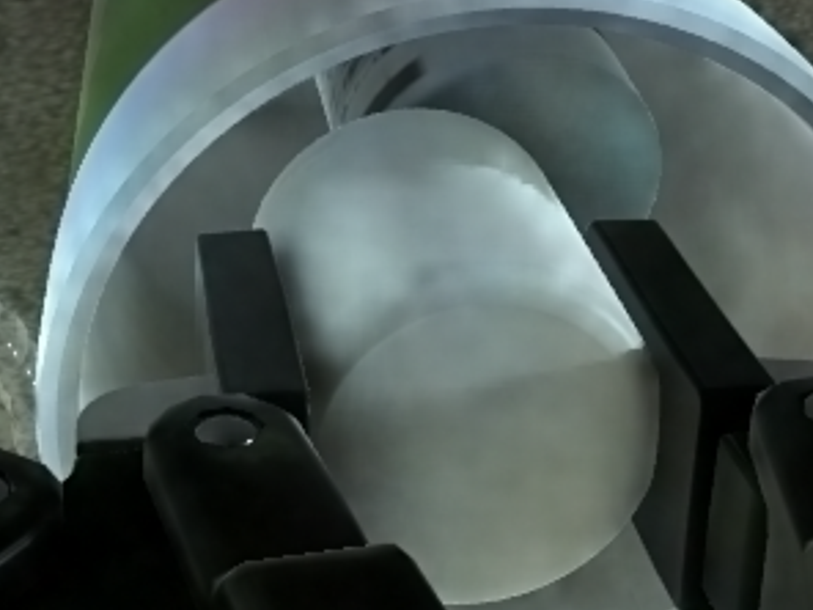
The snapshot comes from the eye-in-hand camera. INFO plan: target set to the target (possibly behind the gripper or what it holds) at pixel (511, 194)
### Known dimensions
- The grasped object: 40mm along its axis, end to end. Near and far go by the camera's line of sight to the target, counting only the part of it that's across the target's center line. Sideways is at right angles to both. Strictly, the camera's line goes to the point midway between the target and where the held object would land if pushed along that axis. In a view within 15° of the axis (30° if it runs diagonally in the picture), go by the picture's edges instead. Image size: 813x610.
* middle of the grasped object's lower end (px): (404,255)
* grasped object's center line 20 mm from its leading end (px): (437,342)
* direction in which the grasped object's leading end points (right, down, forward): [-0.06, -0.33, 0.94]
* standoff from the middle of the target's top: 4.8 mm
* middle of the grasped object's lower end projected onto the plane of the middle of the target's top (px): (396,229)
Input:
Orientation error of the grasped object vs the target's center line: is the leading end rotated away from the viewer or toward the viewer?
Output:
away
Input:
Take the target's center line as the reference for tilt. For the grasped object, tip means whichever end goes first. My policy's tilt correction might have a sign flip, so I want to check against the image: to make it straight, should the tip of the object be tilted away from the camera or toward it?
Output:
The tip should be tilted toward the camera.
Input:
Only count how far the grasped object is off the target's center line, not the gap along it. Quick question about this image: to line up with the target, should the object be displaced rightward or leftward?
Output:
It should be displaced rightward.
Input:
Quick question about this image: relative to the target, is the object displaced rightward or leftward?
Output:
It's displaced leftward.
